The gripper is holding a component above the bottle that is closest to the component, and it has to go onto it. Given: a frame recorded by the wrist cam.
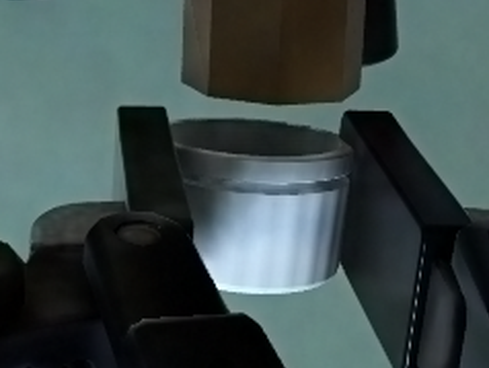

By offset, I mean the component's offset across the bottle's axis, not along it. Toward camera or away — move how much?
4.1 mm toward the camera.
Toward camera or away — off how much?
4.1 mm away from the camera.
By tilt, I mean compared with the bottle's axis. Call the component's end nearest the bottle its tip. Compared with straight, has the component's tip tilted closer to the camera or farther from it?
Farther from the camera.
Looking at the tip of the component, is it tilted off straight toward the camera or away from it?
Away
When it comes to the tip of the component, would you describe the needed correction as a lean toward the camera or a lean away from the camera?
Toward
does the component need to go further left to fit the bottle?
no
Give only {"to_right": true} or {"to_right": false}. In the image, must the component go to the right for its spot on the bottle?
{"to_right": true}
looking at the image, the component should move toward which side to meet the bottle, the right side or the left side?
the right side
